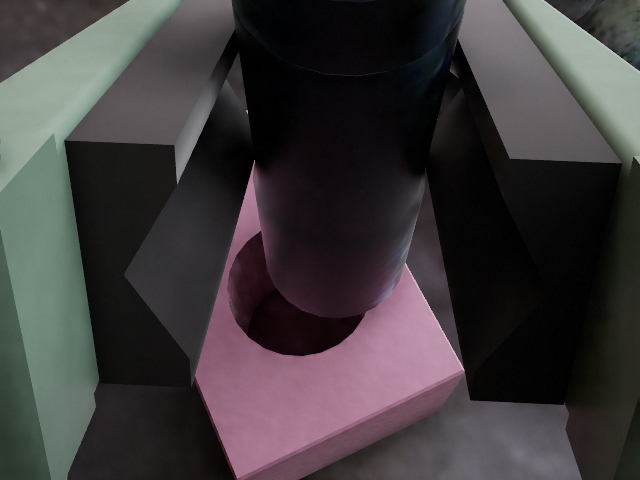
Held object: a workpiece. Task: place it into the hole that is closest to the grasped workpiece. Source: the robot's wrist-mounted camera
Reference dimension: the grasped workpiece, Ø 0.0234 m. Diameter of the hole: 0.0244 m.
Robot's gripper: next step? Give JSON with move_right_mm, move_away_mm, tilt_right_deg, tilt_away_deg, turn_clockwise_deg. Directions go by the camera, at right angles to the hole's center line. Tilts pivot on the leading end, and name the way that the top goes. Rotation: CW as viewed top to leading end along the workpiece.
{"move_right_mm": -6.5, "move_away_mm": -4.0, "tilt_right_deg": -1, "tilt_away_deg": -2, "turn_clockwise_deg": 0}

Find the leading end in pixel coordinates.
[335, 254]

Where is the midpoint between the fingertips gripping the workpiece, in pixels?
[343, 80]

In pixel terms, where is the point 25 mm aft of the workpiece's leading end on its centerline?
[338, 183]

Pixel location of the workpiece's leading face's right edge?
[404, 250]

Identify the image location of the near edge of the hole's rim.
[303, 356]

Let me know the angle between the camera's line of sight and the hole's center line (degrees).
19

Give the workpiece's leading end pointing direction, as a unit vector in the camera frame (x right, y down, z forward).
[0.00, 0.42, 0.91]

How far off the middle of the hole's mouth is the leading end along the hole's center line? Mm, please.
2.7 mm

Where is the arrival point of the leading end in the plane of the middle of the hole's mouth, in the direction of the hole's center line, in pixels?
[335, 260]
